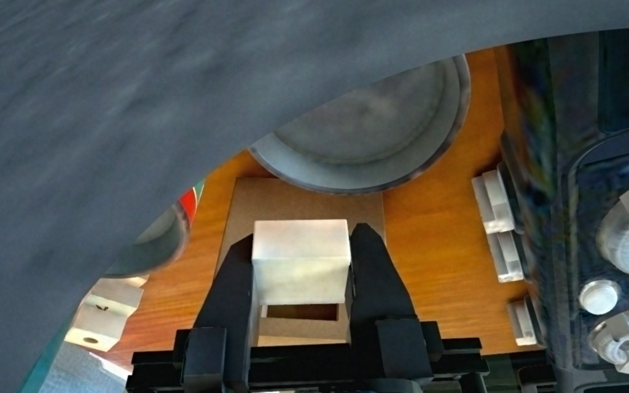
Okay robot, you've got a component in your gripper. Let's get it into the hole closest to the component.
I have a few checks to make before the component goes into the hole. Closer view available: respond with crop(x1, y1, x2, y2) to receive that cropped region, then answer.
crop(200, 203, 390, 393)
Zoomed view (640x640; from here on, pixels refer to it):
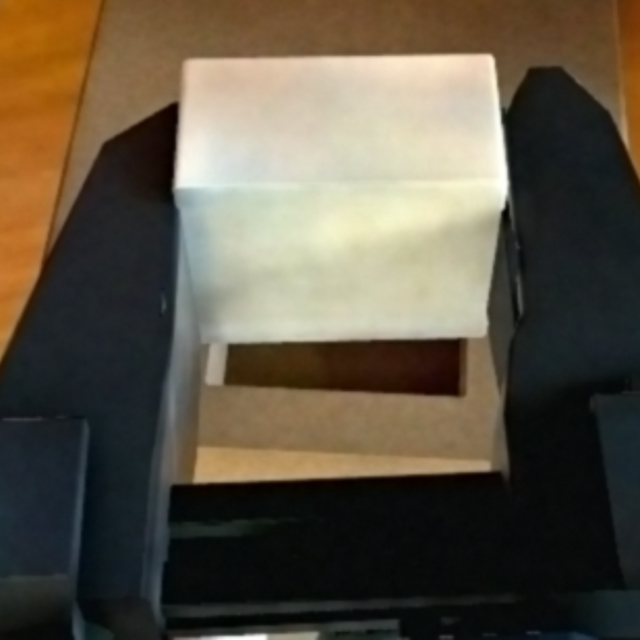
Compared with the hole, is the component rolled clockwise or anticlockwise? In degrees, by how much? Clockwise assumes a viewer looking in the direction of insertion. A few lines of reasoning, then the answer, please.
Across its leading end, its midline runs from (201, 281) to (480, 275)
Matched to the hole, that would run from (202, 271) to (481, 284)
So it's rolled about 5° anticlockwise
Answer: anticlockwise, 5 deg
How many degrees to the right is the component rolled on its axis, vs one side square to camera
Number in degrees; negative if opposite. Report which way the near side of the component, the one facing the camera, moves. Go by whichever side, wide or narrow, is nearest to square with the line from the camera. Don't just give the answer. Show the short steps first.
Across its leading end, its midline runs from (201, 281) to (480, 275)
Square to the camera, that would run from (201, 280) to (481, 275)
So it's rolled about 0°
Answer: 0
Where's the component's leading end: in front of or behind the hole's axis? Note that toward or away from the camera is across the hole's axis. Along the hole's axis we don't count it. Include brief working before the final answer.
Leading end at (341, 278), hole at (340, 328)
Gap along the axis ≈ 22.5 mm
Pushed straight in, it lands at (342, 370)
Its miss has a component of 42.0 px toward the viewer
Scale that way ≈ 7.54 px/mm
Offset = 42.0 / 7.54 = 5.6 mm
Answer: in front
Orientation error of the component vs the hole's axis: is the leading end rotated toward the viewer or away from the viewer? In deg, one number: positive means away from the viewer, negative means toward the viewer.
-1
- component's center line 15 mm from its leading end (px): (340, 202)
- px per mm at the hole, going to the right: 8.1
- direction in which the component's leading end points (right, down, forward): [-0.02, 0.67, 0.74]
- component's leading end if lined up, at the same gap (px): (338, 233)
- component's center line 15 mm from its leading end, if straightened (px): (340, 204)
